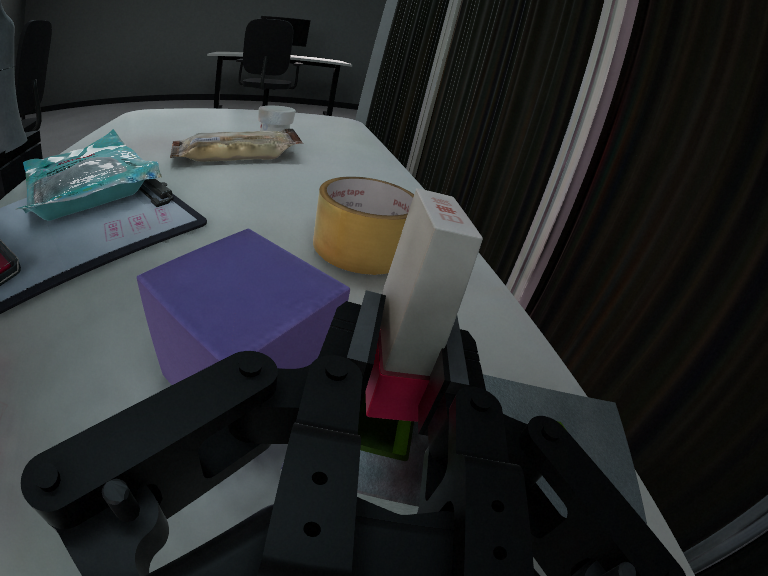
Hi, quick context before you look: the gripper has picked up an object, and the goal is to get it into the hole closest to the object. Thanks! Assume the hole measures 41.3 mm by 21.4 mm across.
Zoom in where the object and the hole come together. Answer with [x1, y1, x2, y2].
[180, 170, 540, 530]
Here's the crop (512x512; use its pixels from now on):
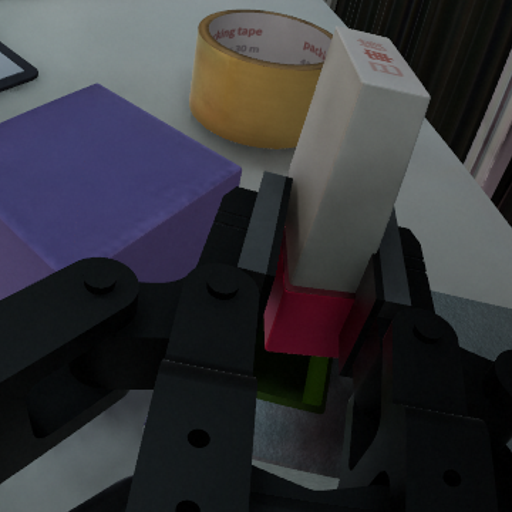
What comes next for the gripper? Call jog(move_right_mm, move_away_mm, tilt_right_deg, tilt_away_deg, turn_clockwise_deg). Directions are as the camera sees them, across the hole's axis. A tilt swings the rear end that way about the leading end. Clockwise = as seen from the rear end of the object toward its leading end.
jog(1.8, 0.4, -1, -5, 12)
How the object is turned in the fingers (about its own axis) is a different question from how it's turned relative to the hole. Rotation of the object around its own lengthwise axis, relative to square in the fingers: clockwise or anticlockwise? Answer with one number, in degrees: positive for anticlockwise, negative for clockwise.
8
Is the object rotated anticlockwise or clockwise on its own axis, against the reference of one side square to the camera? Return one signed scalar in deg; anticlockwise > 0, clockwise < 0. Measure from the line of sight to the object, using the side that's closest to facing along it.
17
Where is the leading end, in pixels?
(297, 296)
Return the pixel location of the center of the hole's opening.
(292, 332)
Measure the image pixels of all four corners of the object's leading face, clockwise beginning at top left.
(261, 243), (323, 252), (340, 358), (264, 351)
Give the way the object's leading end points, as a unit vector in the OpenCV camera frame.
[-0.23, 0.83, 0.50]
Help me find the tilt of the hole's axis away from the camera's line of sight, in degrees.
38
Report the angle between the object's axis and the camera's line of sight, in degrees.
47
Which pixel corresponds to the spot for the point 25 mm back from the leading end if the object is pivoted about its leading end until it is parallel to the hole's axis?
(321, 222)
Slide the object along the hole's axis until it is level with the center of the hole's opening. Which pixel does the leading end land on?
(285, 331)
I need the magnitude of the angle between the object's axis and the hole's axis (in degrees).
5
